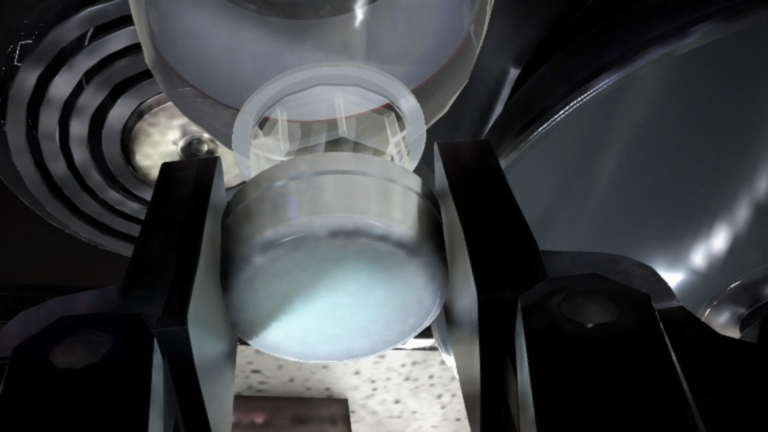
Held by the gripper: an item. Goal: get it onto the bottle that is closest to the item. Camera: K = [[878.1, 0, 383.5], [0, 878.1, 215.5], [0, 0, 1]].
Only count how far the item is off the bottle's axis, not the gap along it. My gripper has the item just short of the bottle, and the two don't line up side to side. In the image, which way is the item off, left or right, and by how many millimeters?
Left, 1.0 mm
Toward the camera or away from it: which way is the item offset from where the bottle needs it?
Toward
